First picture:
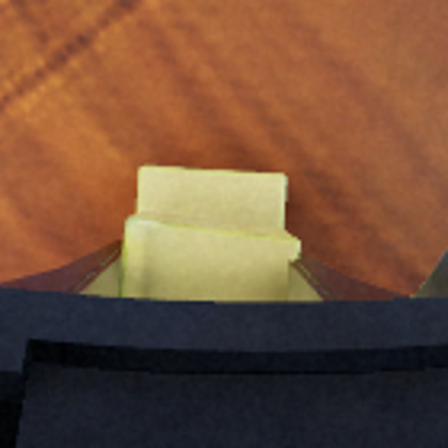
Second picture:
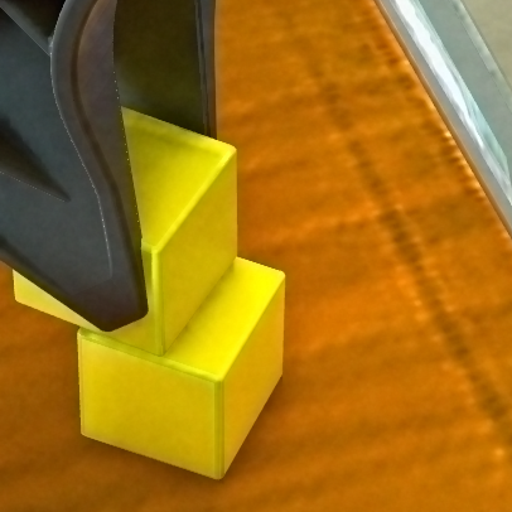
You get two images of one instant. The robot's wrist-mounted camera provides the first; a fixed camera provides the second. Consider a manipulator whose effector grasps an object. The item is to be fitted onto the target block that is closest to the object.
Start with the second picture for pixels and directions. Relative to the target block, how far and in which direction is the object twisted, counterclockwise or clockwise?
It's twisted 4° clockwise.
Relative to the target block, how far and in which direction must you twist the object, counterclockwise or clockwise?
Twist it 4° counterclockwise.
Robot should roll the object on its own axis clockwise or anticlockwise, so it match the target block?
anticlockwise
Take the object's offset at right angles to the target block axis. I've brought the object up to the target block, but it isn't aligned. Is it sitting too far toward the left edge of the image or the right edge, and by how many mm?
The left edge, 9.8 mm
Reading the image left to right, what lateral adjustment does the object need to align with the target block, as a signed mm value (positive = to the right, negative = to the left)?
+9.8 mm
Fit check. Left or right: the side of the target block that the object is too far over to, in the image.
Left
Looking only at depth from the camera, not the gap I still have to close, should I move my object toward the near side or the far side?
Toward the near side.
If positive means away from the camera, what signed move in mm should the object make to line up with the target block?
-5.2 mm
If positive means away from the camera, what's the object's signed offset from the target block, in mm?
+5.2 mm
